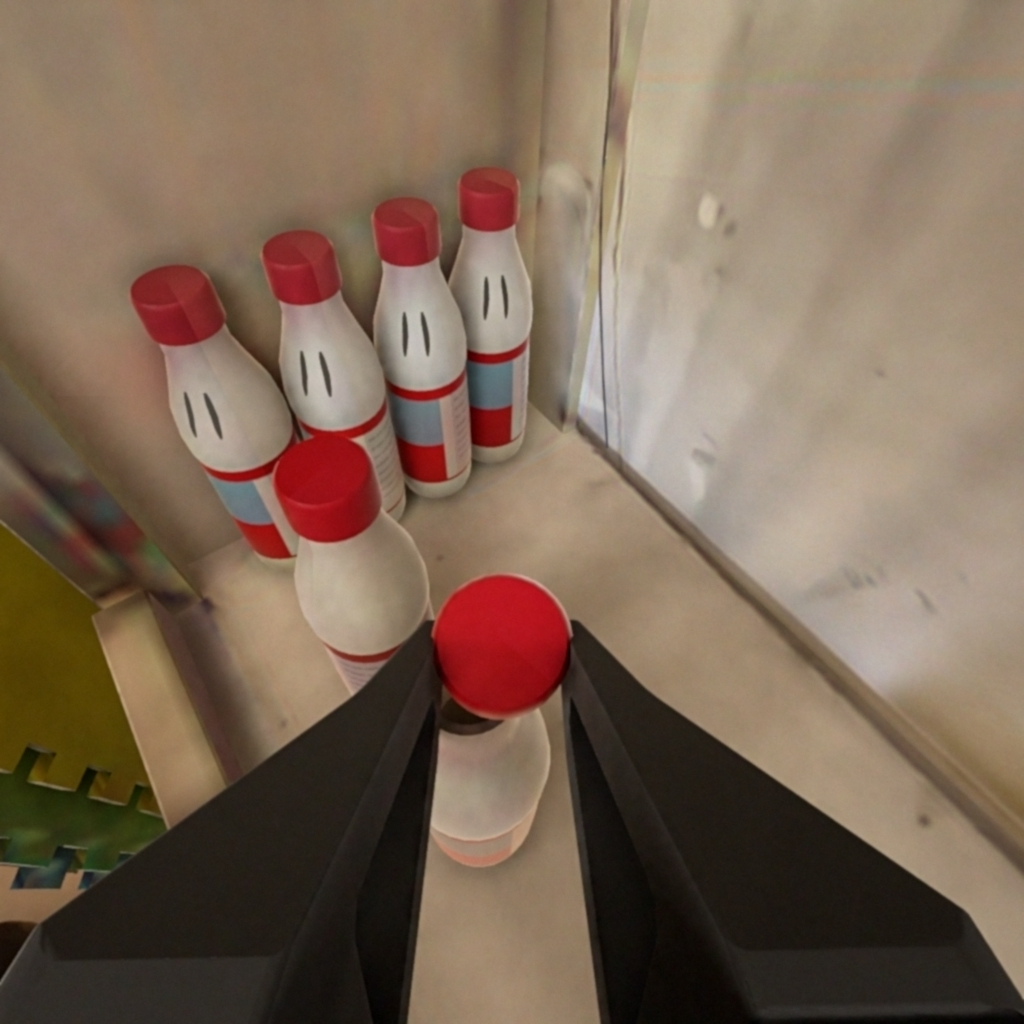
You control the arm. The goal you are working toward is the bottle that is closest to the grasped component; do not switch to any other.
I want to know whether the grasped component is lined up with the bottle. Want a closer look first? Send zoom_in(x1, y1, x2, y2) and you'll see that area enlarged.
zoom_in(390, 490, 730, 830)
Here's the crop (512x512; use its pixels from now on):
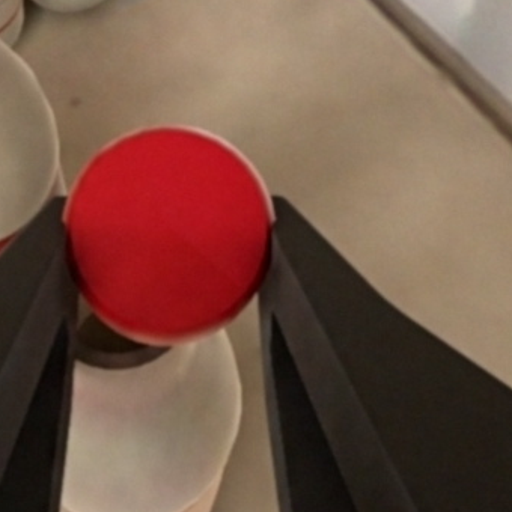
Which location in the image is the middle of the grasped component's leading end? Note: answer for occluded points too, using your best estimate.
(168,242)
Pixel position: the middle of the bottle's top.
(118,286)
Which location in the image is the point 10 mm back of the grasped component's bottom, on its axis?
(168,231)
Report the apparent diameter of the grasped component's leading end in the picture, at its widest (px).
200 px
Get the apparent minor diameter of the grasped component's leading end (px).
194 px
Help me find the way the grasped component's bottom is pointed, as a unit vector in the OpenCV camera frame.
[-0.02, 0.35, 0.94]
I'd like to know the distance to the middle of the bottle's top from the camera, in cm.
12.1 cm
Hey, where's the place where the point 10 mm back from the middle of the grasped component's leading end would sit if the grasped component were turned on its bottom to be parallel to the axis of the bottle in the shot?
(169,209)
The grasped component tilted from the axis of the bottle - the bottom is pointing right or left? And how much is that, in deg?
right, 1.0°
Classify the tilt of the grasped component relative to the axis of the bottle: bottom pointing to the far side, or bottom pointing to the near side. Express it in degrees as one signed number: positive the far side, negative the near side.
15.1
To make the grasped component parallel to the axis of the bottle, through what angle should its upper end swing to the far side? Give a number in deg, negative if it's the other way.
15.1
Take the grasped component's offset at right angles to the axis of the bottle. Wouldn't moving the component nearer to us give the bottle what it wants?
Yes
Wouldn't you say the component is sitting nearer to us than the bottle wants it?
No
